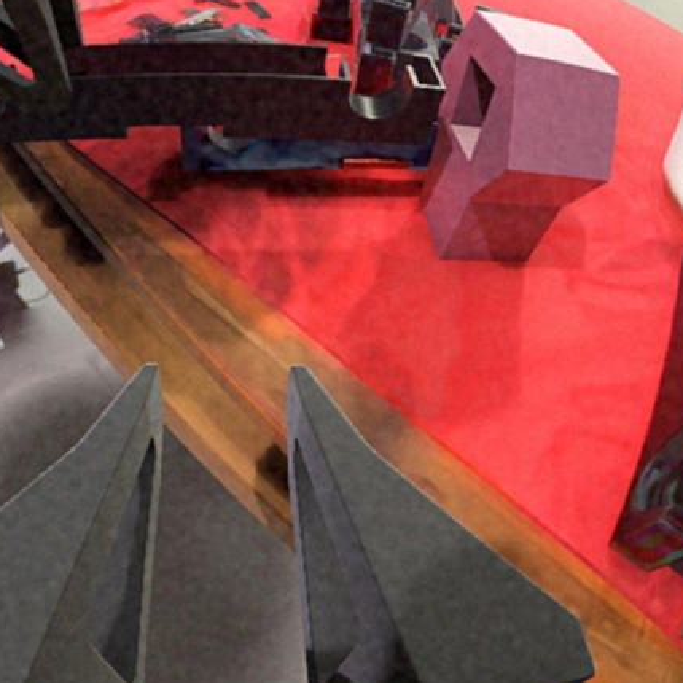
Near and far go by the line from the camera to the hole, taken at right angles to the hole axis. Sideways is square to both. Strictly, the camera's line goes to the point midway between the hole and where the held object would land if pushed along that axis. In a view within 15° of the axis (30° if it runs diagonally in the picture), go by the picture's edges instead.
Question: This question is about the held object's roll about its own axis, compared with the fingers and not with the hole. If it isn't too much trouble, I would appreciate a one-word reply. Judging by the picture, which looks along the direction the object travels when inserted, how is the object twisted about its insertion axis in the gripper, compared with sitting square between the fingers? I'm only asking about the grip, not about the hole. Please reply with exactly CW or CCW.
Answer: CW

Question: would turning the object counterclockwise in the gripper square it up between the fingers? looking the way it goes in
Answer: yes

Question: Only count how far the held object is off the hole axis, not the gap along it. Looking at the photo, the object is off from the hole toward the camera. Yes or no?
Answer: No

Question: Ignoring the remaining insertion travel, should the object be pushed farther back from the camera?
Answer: No.

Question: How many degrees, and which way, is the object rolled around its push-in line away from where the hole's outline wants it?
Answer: 9° clockwise.
